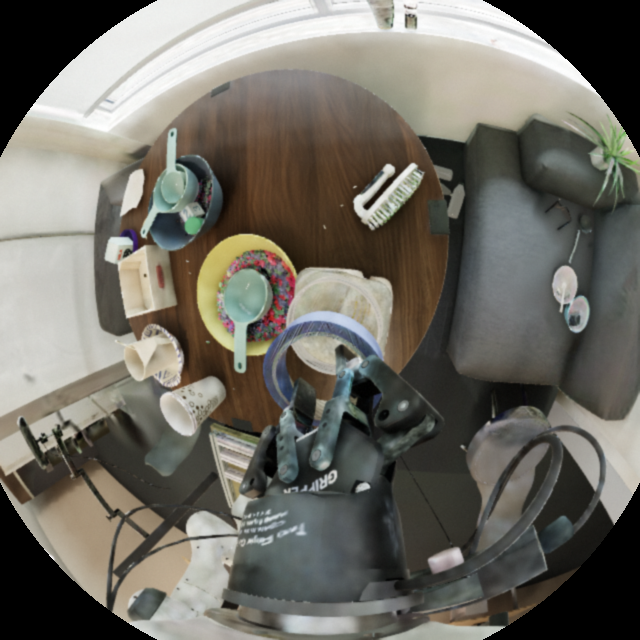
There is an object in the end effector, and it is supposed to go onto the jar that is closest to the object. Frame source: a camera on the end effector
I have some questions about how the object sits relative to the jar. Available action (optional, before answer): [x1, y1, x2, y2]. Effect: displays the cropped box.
[190, 230, 440, 480]
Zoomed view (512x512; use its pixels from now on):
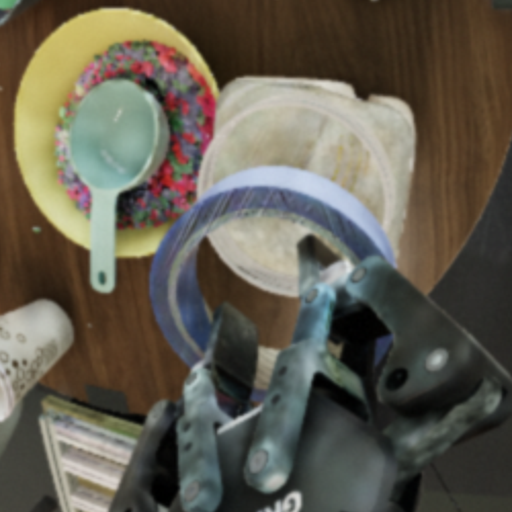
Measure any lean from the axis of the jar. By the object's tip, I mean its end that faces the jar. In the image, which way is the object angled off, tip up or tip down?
Tip up
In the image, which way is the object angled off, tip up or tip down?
Tip up
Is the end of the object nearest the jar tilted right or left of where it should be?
left
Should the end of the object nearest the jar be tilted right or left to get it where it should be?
right
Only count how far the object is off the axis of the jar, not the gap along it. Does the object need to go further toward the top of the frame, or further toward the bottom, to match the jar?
Further toward the top
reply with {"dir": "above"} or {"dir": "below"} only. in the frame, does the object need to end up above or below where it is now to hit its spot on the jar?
{"dir": "above"}
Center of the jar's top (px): (288, 203)
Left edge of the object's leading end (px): (170, 269)
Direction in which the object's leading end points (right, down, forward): [0.19, -0.30, 0.94]
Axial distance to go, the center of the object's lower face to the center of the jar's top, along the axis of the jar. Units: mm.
Hard to tell from this far: probably 5 to 28 mm. A closer look would help.
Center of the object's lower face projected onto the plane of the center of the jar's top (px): (286, 267)
